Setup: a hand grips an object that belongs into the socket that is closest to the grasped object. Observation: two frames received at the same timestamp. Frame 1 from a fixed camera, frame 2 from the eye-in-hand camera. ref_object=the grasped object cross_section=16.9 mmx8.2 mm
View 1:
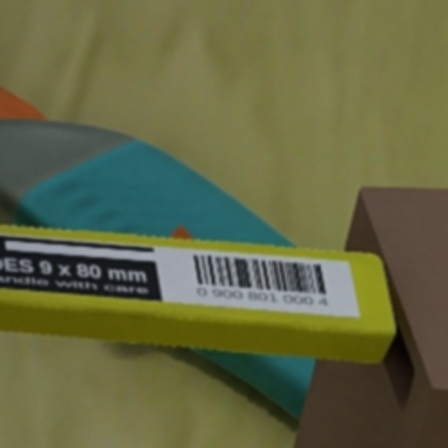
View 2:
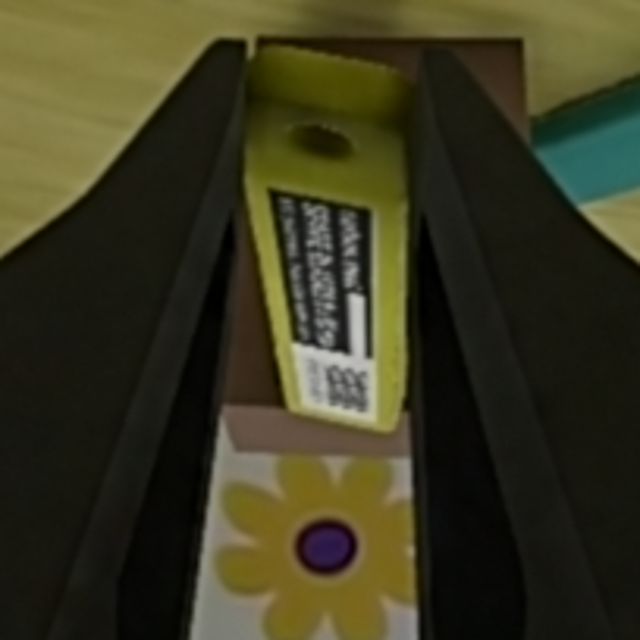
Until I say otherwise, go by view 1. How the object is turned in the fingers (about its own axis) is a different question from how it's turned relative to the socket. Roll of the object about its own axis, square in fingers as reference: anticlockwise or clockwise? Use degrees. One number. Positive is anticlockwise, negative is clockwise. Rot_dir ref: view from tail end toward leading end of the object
-12
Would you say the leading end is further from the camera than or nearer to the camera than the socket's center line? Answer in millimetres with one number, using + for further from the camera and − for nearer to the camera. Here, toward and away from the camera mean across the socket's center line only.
-2.7
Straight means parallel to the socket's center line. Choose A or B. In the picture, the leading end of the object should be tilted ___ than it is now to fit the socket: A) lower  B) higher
B
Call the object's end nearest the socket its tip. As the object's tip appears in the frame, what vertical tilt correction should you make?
Tip tilted up
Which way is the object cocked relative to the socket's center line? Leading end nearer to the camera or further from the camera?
Further
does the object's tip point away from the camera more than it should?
yes
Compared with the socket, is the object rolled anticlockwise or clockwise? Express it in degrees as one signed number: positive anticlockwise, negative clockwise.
-11
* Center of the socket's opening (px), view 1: (395, 357)
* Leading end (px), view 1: (383, 309)
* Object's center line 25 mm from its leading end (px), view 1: (231, 296)
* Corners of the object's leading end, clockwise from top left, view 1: (382, 251), (399, 335), (384, 367), (367, 283)
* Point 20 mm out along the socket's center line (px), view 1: (273, 355)
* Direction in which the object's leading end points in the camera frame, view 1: [0.93, 0.07, 0.36]
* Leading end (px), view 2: (346, 400)
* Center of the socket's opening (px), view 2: (332, 363)
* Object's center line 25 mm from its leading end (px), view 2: (343, 353)
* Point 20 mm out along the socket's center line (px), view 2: (327, 316)
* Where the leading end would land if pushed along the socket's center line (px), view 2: (346, 406)
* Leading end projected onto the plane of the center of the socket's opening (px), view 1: (401, 309)
